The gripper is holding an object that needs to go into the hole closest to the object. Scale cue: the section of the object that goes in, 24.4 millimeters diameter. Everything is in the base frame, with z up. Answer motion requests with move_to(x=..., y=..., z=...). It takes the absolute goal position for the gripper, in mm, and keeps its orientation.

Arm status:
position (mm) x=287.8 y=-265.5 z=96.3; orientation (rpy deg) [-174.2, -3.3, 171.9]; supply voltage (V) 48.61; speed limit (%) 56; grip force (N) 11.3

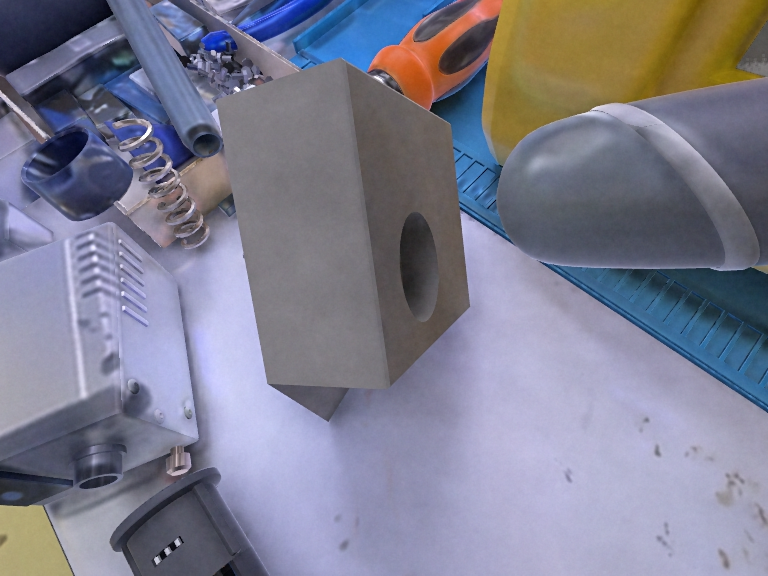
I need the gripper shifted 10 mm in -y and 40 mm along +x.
move_to(x=327.8, y=-275.5, z=96.3)

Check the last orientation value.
[-174.2, -3.3, 171.9]
